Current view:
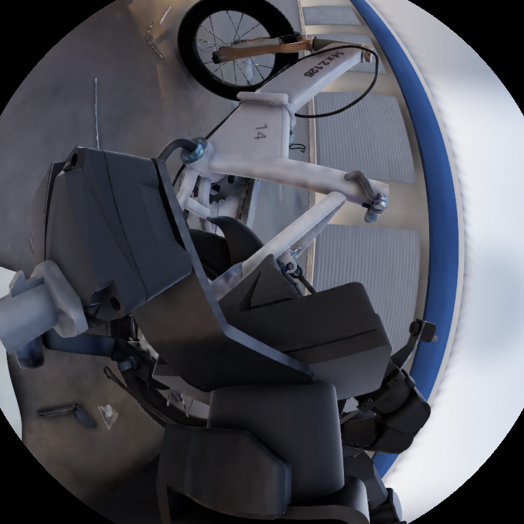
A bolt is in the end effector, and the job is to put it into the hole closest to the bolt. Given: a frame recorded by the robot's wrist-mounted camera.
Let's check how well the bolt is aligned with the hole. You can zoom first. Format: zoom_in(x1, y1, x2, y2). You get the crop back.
zoom_in(240, 210, 340, 310)
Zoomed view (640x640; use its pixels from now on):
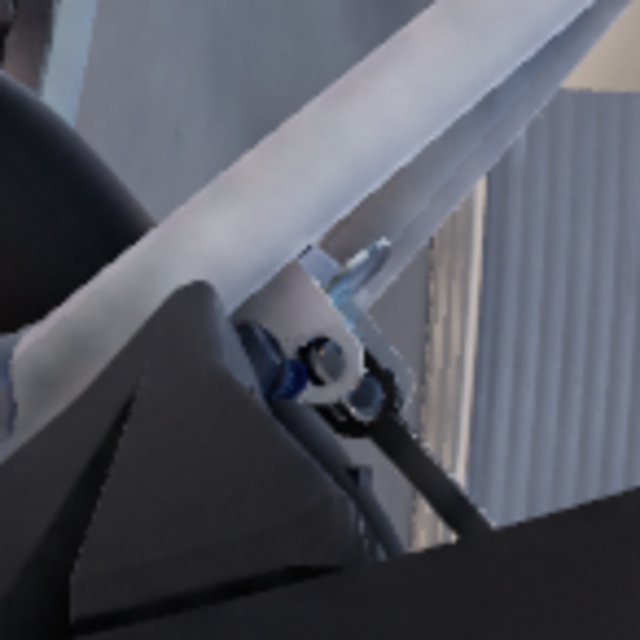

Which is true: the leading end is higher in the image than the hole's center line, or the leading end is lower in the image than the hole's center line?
lower

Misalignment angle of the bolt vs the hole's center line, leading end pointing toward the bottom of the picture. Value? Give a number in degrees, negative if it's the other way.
+3

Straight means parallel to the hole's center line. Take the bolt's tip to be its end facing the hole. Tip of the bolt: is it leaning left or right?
Right.

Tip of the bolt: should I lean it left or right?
Left.

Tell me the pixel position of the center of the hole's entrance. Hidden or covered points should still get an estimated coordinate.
(319, 361)

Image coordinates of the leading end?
(288, 378)

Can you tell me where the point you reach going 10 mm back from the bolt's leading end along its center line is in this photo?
(262, 372)

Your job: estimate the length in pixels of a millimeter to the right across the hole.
7.0

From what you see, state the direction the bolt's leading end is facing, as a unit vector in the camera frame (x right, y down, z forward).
[0.45, 0.12, 0.89]

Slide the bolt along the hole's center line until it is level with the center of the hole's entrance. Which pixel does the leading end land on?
(292, 379)

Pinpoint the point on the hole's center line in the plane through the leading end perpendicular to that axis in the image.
(316, 360)
